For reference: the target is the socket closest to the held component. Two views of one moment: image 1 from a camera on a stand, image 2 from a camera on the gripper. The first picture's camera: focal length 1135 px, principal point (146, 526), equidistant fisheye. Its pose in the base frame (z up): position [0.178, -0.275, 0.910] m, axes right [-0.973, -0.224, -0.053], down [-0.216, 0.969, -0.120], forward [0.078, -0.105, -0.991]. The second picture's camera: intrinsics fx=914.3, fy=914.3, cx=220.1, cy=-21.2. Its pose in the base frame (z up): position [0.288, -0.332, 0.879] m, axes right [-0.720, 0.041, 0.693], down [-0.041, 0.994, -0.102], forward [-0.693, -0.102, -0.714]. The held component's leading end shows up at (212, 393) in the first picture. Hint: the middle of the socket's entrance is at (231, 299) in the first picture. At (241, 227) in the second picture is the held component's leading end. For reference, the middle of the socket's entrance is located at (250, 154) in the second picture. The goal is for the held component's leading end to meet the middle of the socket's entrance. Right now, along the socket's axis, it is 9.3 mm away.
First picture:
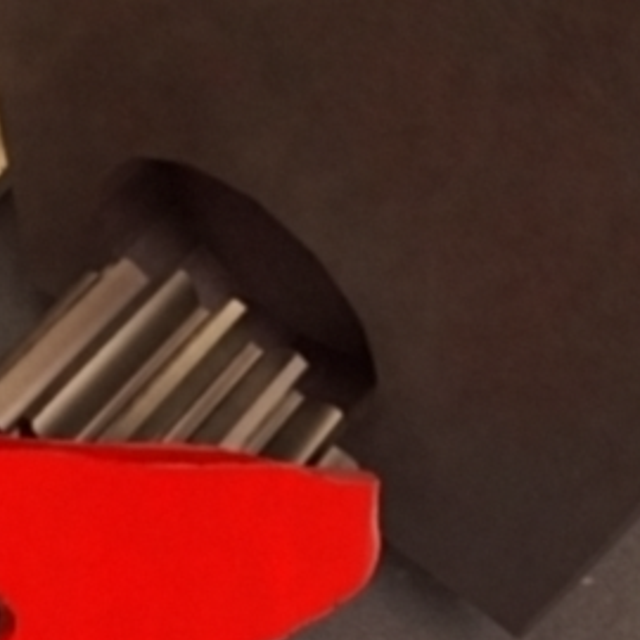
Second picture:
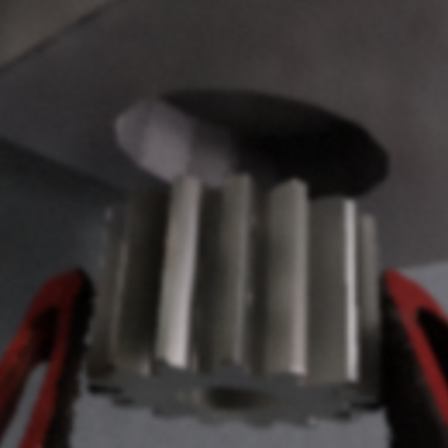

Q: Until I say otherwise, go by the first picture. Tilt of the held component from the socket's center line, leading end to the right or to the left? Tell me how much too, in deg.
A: left, 1°
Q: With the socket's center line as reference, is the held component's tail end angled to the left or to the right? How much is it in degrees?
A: right, 1°
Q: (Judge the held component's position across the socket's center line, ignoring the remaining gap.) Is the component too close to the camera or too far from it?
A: Too far
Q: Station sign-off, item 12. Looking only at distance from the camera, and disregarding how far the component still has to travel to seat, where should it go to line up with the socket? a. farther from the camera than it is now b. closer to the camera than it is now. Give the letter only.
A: b
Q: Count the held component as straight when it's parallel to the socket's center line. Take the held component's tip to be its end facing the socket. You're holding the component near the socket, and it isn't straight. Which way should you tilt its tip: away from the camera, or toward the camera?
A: toward
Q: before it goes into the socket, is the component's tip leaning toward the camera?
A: no
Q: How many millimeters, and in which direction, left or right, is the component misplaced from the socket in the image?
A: 6.3 mm, right
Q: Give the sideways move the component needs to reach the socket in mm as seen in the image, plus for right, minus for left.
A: -6.3 mm
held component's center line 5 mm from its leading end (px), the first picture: (188, 421)
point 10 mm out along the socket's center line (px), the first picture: (179, 353)
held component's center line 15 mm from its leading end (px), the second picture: (236, 325)
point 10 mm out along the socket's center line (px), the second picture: (242, 215)
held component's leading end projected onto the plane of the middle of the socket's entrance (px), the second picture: (249, 172)
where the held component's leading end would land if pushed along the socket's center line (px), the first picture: (259, 343)
